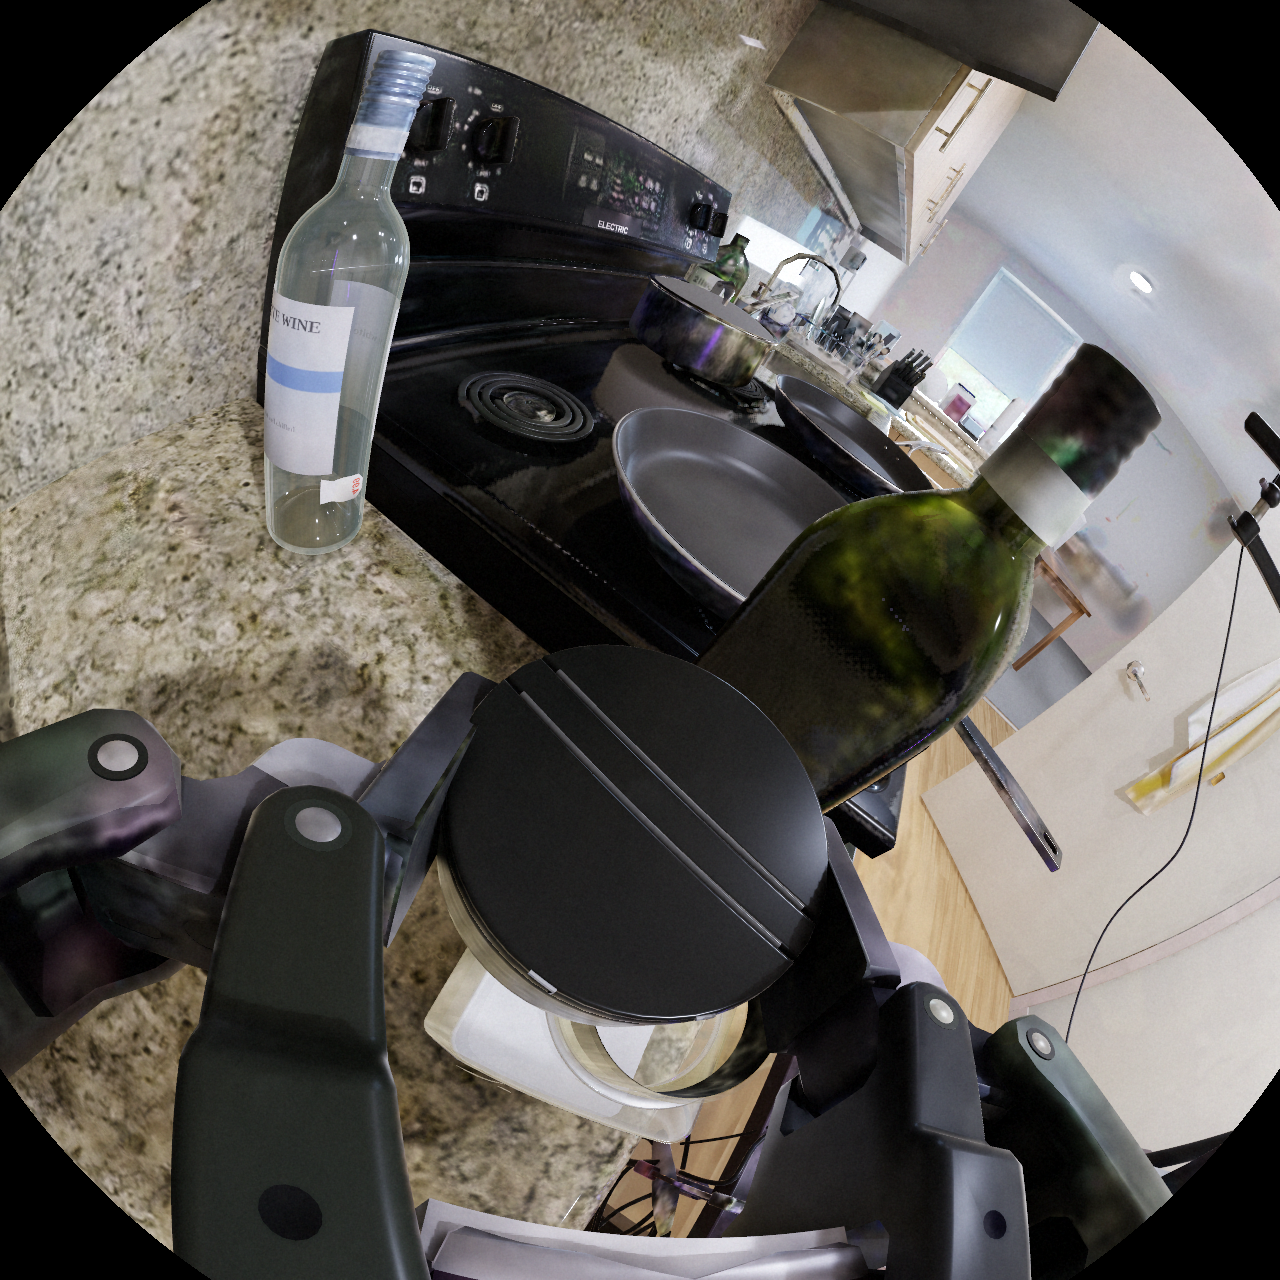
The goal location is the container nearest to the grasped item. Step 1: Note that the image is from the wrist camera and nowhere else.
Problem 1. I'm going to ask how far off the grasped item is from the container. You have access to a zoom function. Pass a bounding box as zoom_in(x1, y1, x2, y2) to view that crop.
zoom_in(280, 470, 1030, 1220)
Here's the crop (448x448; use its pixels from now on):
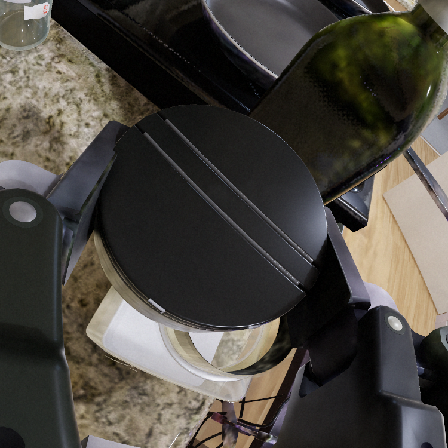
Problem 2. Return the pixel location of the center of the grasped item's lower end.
(199, 229)
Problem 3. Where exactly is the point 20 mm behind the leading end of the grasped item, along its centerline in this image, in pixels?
(229, 201)
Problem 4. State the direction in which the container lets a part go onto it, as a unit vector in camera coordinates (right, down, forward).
[-0.42, 0.60, 0.68]
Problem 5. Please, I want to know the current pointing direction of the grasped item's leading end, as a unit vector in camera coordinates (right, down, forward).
[-0.37, 0.63, 0.68]
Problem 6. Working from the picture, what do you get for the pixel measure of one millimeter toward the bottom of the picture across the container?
2.6
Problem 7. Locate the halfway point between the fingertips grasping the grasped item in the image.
(211, 191)
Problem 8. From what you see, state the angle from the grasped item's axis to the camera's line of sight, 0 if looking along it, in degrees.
27 degrees
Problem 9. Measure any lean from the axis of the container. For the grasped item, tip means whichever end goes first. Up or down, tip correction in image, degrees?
Up 2°
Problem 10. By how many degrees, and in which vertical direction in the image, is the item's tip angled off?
2° down
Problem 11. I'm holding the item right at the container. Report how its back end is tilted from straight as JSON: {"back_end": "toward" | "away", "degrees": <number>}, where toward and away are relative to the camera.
{"back_end": "toward", "degrees": 2}
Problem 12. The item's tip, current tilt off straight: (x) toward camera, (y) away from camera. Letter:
y
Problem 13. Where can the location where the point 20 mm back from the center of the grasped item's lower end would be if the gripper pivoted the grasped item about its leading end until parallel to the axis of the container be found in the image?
(233, 203)
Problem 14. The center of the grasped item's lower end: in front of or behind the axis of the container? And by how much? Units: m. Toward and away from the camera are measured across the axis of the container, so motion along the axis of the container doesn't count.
in front, 0.0220 m
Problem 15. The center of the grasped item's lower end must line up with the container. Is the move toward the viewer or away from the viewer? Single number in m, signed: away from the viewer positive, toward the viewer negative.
0.0220
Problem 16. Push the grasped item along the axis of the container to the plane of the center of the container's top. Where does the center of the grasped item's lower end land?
(168, 251)
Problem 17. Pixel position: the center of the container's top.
(249, 312)
